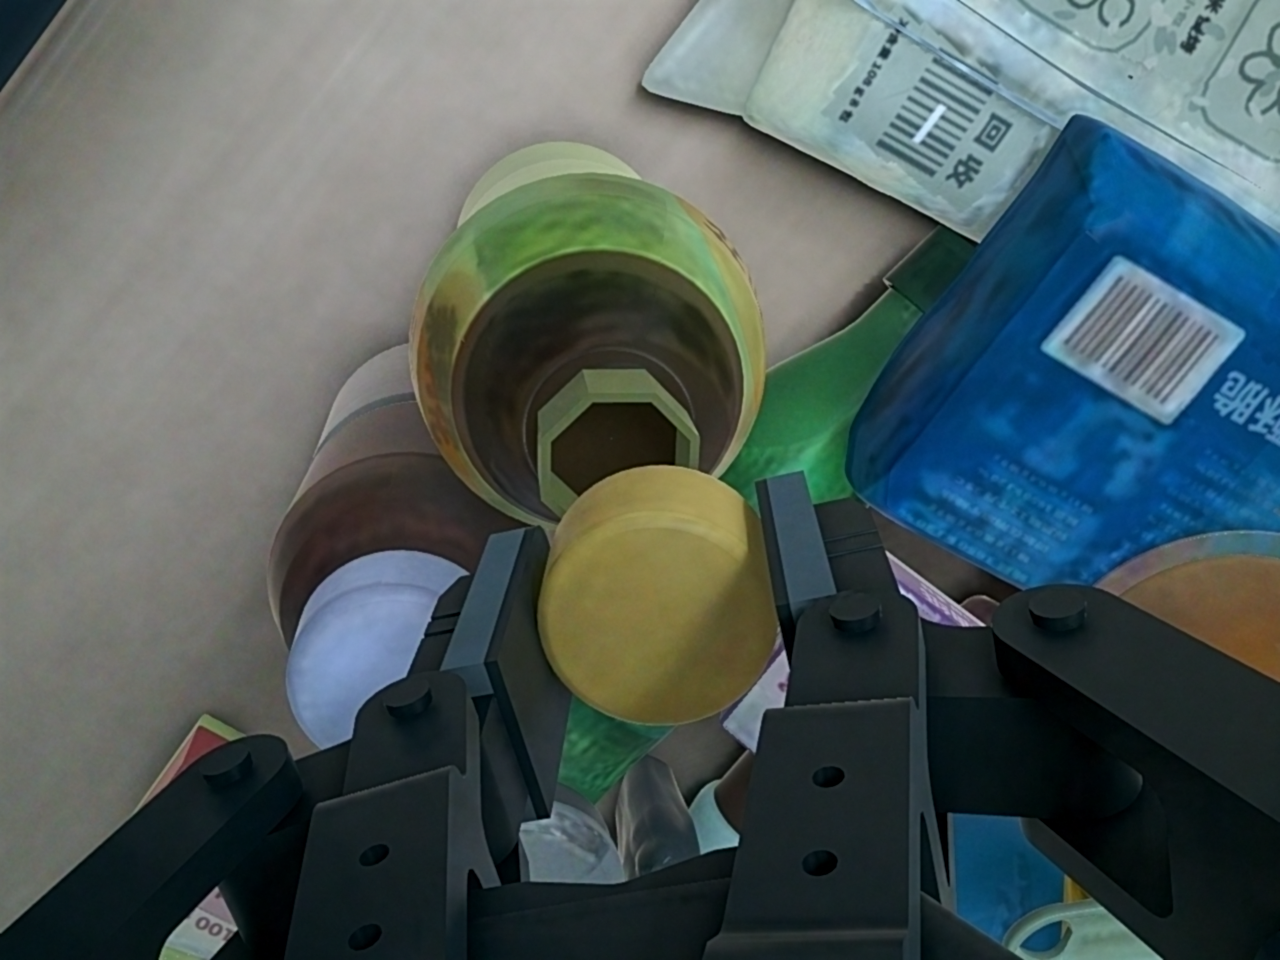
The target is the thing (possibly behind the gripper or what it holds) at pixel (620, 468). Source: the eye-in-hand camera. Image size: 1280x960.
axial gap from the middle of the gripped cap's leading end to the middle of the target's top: 20.5 mm
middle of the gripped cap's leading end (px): [662, 567]
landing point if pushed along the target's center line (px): [644, 510]
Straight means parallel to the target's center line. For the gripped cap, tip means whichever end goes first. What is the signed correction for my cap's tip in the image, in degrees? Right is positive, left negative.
-10°
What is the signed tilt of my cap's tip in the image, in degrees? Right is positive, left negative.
10°
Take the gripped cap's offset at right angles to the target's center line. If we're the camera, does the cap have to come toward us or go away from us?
toward us
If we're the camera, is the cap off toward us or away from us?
away from us
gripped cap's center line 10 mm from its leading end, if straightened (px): [672, 600]
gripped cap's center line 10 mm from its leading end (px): [659, 601]
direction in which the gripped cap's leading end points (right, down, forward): [0.05, -0.38, 0.93]
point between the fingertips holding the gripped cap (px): [661, 585]
